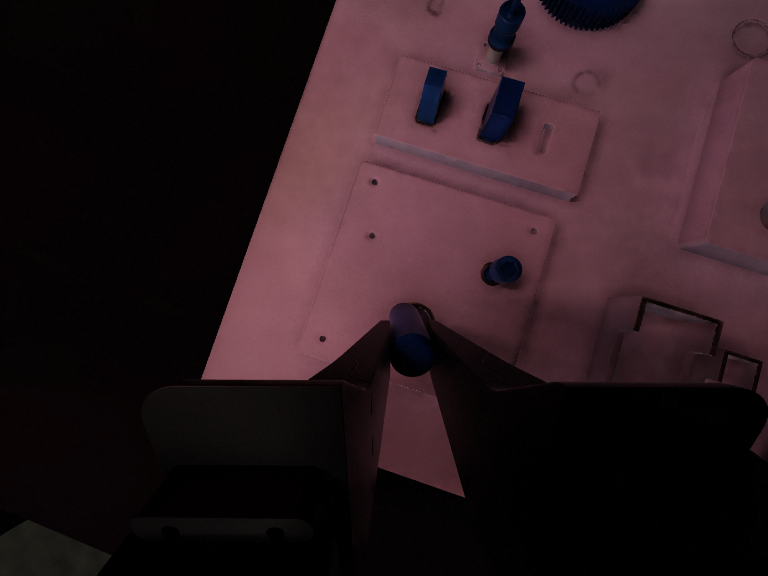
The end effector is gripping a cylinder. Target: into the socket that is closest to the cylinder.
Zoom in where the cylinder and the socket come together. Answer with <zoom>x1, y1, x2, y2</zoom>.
<zoom>340, 260, 450, 370</zoom>
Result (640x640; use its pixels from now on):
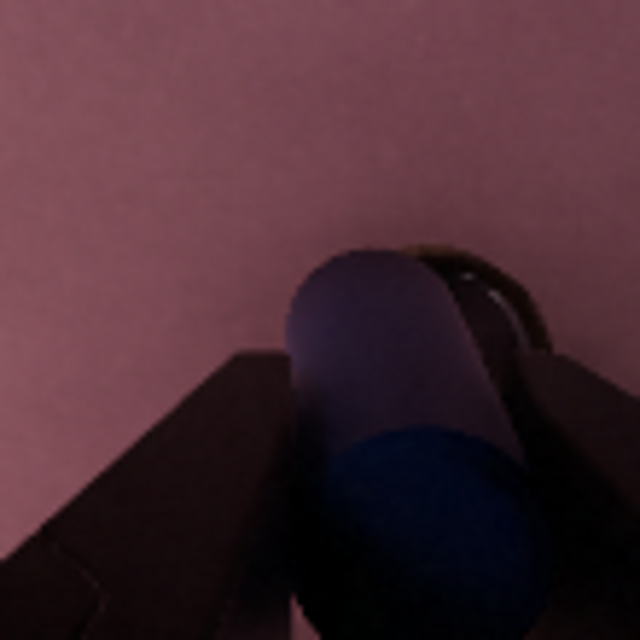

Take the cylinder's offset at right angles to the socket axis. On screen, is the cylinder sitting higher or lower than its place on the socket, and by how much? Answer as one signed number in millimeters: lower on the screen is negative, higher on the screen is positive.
+3.6 mm

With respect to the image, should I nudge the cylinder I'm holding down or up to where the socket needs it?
down

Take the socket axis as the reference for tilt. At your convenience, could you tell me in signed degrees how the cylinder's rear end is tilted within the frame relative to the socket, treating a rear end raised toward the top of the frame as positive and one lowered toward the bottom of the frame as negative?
-13°

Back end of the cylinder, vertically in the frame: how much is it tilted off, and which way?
13°, down

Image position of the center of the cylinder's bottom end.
[372, 332]

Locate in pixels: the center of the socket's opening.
[433, 370]

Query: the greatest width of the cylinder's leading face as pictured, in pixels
175 px

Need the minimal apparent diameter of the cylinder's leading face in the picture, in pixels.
169 px

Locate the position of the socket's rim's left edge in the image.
[330, 370]

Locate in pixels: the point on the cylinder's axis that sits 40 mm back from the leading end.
[410, 500]

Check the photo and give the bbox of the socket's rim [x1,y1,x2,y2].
[331, 268, 535, 473]

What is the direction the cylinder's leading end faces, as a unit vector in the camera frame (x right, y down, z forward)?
[0.01, -0.16, 0.99]

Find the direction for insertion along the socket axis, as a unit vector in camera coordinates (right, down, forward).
[0.02, 0.07, 1.00]

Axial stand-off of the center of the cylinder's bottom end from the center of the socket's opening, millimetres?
Hard to tell when looking along the axis: probably 0 to 14 mm. A look from the side would settle it.

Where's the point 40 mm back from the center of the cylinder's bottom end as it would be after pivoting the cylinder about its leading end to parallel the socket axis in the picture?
[407, 359]

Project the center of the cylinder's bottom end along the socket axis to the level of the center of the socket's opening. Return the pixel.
[370, 330]

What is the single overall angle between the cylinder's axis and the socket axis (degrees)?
13 degrees
